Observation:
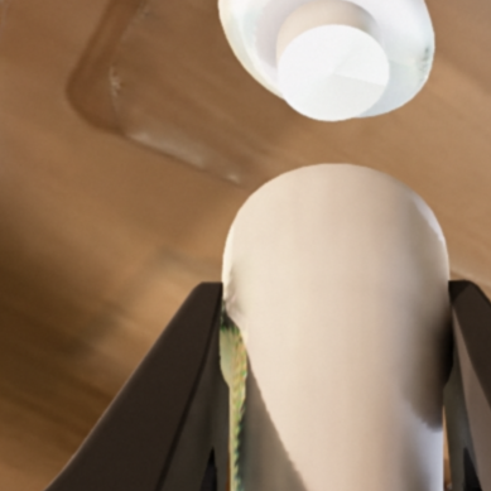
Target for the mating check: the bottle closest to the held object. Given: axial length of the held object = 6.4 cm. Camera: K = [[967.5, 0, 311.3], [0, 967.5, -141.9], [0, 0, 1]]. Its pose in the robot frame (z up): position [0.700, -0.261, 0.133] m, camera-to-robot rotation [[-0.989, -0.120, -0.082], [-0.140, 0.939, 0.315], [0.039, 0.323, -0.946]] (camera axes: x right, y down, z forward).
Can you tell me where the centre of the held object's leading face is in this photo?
[335, 251]
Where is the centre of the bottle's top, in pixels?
[333, 74]
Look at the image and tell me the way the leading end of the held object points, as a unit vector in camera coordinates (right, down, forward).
[0.03, -0.33, 0.94]
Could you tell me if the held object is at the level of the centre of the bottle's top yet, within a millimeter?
no
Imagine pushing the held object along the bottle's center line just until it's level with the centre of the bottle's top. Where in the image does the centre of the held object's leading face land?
[321, 91]
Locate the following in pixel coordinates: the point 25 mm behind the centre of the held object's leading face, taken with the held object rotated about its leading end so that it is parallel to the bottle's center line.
[354, 455]
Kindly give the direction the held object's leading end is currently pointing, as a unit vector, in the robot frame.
[-0.07, -0.02, -1.00]
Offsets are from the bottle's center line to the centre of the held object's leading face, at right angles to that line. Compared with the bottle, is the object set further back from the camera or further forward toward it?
Further back
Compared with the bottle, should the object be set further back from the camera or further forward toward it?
Further forward
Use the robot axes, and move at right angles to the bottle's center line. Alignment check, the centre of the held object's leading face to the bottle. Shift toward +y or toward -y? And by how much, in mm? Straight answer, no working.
-y, 3 mm
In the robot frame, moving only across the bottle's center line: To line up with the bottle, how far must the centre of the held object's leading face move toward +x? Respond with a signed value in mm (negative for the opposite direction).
-1
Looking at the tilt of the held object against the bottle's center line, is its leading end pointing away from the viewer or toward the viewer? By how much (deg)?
0 deg
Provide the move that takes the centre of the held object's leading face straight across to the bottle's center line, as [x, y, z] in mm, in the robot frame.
[-1.2, -3.0, 0.0]
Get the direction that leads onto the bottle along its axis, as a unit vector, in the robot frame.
[0.00, 0.00, -1.00]
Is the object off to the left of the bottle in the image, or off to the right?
It's off to the left.
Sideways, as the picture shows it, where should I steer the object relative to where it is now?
Further right
